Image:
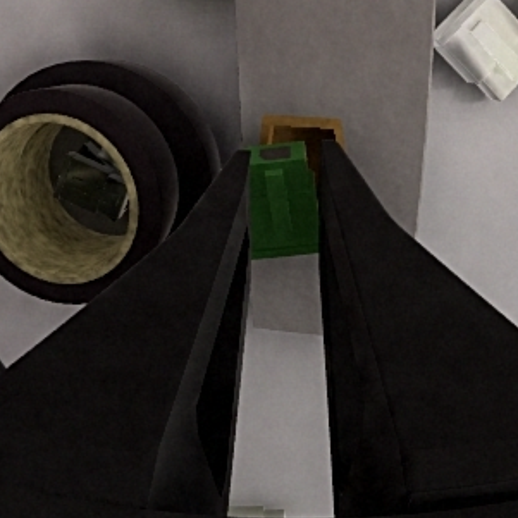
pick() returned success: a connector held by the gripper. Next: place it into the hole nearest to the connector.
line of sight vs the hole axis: 32°
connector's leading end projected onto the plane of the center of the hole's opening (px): [282, 182]
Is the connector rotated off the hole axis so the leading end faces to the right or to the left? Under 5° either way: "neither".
left
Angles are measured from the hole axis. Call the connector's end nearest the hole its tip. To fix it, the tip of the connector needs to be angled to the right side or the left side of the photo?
It needs to be angled to the right side.
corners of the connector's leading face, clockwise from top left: [237, 146], [309, 138], [320, 226], [254, 233]
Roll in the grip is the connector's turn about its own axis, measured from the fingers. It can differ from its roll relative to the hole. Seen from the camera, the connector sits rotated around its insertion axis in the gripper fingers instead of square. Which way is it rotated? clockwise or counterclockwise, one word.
counterclockwise
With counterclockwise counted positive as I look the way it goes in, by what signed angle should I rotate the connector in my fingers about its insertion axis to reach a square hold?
-8°
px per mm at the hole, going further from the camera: 4.2
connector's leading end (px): [280, 188]
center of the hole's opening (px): [302, 175]
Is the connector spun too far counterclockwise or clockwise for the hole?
Counterclockwise
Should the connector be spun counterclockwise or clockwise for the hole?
Clockwise
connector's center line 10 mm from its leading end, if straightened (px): [270, 216]
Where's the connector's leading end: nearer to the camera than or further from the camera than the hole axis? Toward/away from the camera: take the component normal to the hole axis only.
further
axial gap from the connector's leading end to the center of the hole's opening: 2 mm
